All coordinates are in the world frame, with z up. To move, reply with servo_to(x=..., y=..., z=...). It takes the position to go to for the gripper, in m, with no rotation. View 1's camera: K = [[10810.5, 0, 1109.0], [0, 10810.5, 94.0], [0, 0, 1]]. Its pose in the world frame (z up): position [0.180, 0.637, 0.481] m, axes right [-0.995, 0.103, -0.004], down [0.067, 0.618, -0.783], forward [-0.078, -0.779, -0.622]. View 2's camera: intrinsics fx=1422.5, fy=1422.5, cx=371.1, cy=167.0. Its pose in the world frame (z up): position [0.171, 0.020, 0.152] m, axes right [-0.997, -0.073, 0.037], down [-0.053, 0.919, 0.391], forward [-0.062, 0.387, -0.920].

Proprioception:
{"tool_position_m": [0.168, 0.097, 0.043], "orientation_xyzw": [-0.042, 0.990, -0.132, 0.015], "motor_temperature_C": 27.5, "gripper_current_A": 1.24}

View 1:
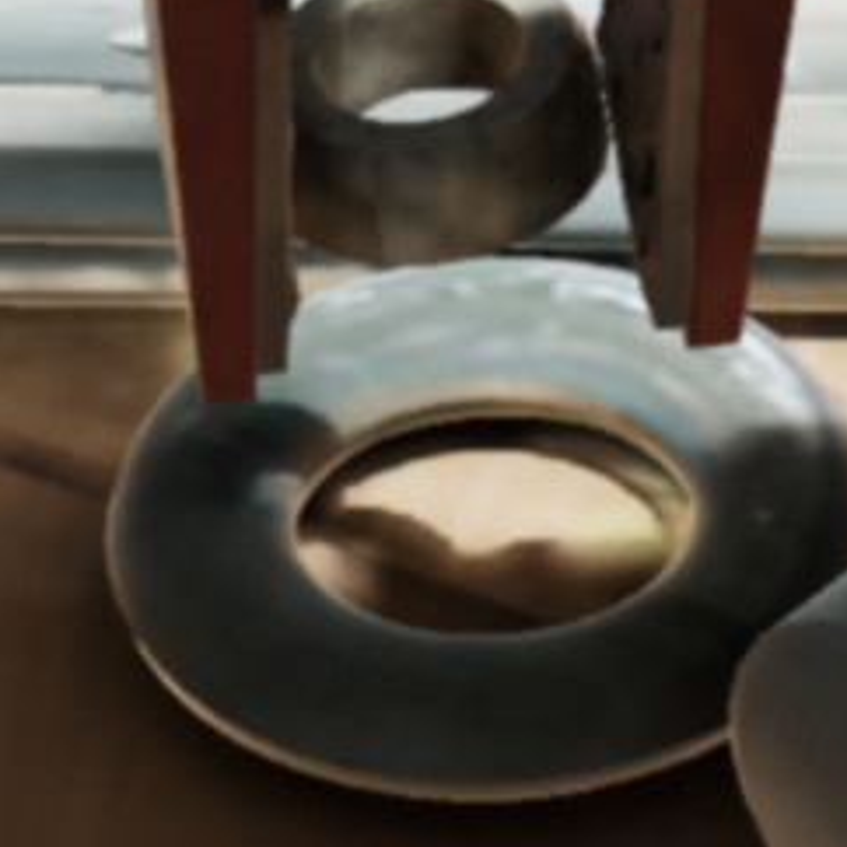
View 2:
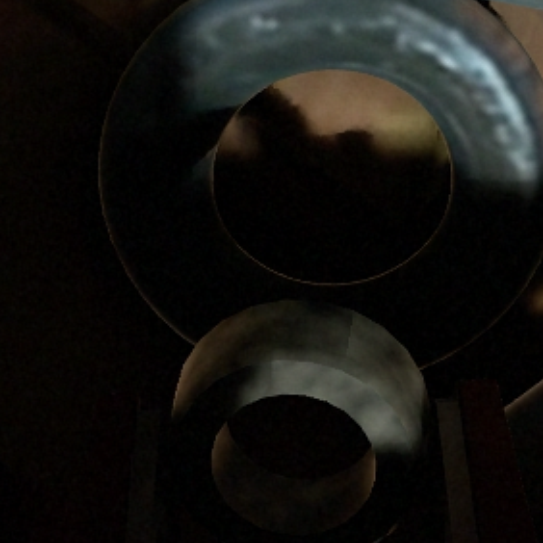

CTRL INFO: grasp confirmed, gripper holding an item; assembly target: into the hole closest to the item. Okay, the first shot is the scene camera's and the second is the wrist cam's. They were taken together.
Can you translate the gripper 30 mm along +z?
servo_to(x=0.168, y=0.097, z=0.073)
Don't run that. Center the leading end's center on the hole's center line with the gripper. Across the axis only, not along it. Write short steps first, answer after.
Now at [0.168, 0.097, 0.043]
Move by [-0.003, -0.007, 0.000]
x: 0.168 - 0.003 = 0.165
y: 0.097 - 0.007 = 0.090
z: 0.043 + 0.000 = 0.043
Final answer: servo_to(x=0.165, y=0.090, z=0.043)
